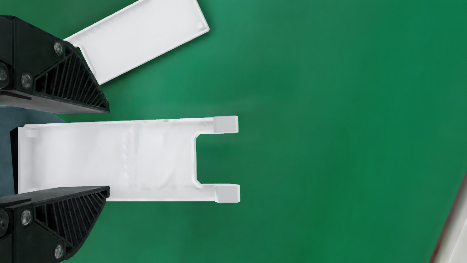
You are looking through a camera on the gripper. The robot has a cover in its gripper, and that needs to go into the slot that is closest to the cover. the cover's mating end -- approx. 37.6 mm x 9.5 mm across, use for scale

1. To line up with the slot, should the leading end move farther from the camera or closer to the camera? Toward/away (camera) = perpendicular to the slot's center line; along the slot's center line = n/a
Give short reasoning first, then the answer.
Leading end at x=24, y=162, slot at x=20, y=168
Gap along the axis ≈ 0.7 mm
Pushed straight in, it lands at x=23, y=162
Its miss has a component of 2.0 px farther from the camera
Scale that way ≈ 1.3 px/mm
Offset = 2.0 / 1.3 = 1.5 mm
So: Closer
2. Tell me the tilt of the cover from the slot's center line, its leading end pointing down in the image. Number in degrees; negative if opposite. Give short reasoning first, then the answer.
Leading end at x=24, y=162
50 mm back along its center line: x=120, y=160
If it were straight, that would be at x=122, y=162
The difference has a component of 1.9 px up in the image
At about 2.11 px/mm, that's 1.9 / 2.11 = 0.9 mm
Its tail end leans asin(0.9 / 50) = 1° that way, so its leading end points down in the image
So: 1
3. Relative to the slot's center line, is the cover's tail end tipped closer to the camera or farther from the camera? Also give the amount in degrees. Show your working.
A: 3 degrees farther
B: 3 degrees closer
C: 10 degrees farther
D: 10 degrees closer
Leading end at x=24, y=162
50 mm back along its center line: x=120, y=160
If it were straight, that would be at x=122, y=162
The difference has a component of 2.4 px closer to the camera
At about 0.81 px/mm, that's 2.4 / 0.81 = 3.0 mm
Its tail end leans asin(3.0 / 50) = 3° that way, so its leading end points farther from the camera
So: B
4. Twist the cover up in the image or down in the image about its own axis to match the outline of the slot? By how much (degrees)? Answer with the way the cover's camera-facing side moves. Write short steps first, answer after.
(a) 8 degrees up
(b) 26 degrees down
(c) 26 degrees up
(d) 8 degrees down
Across its leading end, its midline runs from x=24, y=124 to x=24, y=201
Matched to the slot, that would run from x=20, y=124 to x=28, y=200
So it's rolled about 8° up in the image
So: d
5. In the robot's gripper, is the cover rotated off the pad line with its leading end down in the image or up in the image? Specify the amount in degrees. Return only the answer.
0 degrees
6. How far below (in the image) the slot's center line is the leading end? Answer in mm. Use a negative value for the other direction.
-2.5
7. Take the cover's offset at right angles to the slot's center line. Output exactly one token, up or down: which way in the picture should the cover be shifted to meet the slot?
down
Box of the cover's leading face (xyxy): [17, 124, 31, 201]
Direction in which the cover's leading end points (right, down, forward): [-0.99, 0.03, 0.16]
